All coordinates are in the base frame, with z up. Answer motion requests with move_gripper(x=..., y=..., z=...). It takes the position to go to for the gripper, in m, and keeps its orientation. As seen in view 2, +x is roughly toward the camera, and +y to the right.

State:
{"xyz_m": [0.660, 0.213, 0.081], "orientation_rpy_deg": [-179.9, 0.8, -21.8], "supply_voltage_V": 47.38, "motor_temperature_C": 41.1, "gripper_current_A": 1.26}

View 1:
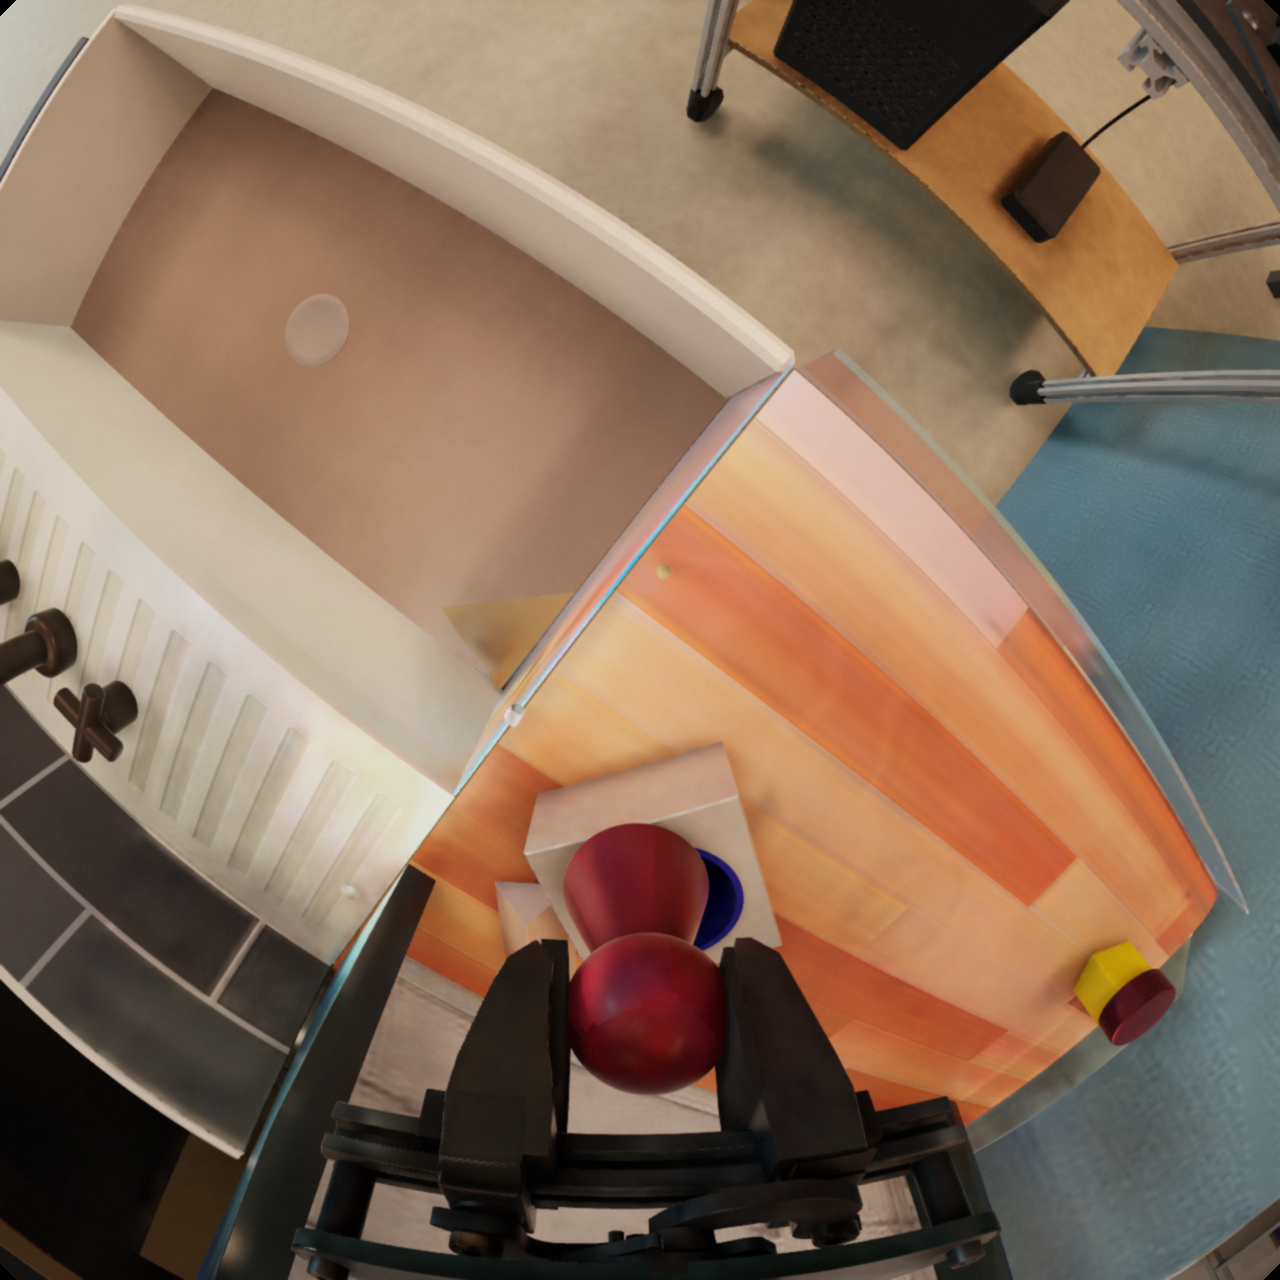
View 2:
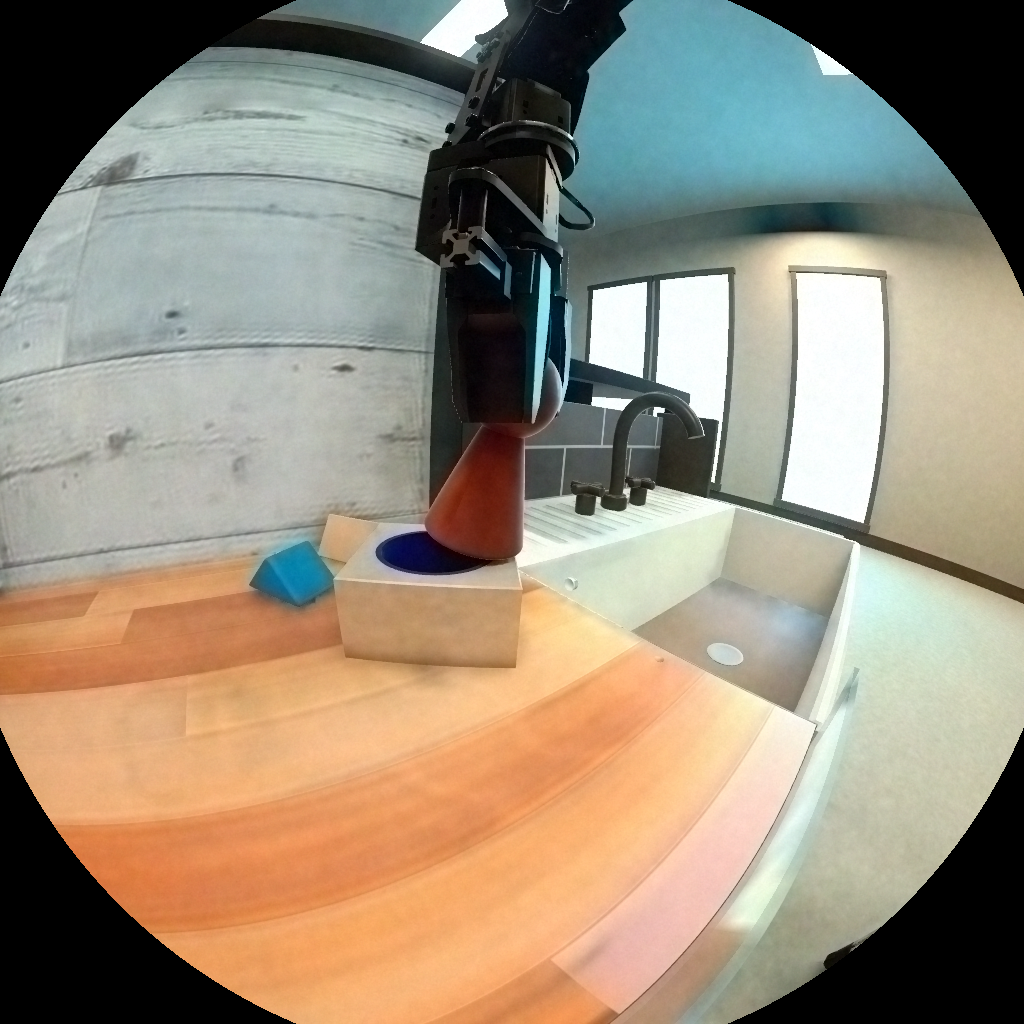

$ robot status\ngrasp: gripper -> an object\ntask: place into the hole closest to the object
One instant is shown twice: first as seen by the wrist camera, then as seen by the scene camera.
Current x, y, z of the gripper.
[0.660, 0.213, 0.081]
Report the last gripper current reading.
1.26 A
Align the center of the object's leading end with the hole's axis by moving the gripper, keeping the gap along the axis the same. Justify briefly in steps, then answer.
Now at [0.660, 0.213, 0.081]
Move by [0.004, -0.014, 0.000]
x: 0.660 + 0.004 = 0.664
y: 0.213 - 0.014 = 0.199
z: 0.081 + 0.000 = 0.081
=> move_gripper(x=0.664, y=0.199, z=0.081)
